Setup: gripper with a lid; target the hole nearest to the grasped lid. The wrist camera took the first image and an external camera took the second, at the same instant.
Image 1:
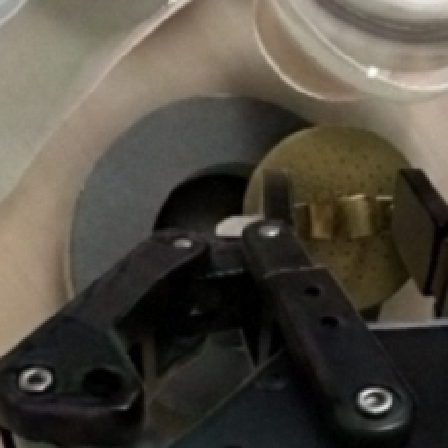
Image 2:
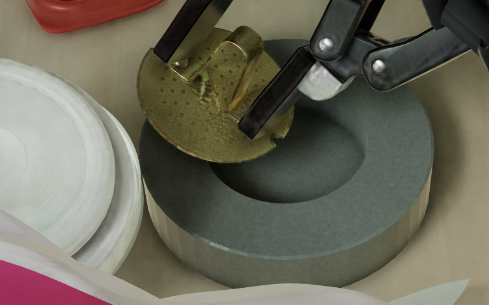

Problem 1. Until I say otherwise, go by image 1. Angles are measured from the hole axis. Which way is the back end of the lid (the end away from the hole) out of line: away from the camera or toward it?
Toward it
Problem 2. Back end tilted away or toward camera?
toward
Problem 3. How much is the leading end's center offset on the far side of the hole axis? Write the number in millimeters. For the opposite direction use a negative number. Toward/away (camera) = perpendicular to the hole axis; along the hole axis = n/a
26.1
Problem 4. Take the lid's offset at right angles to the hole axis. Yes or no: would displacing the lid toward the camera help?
Yes
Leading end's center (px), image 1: [337, 218]
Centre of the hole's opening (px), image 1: [244, 254]
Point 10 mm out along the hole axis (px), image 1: [257, 250]
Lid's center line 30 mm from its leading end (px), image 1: [359, 208]
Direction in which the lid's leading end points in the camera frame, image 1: [0.04, 0.30, 0.95]
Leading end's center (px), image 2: [215, 95]
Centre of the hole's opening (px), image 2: [285, 138]
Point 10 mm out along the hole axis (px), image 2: [284, 120]
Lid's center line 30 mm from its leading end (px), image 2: [238, 45]
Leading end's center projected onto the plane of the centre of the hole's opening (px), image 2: [218, 125]
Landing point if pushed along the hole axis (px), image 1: [312, 227]
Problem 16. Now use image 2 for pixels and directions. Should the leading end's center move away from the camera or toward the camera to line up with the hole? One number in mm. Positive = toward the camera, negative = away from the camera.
9.0
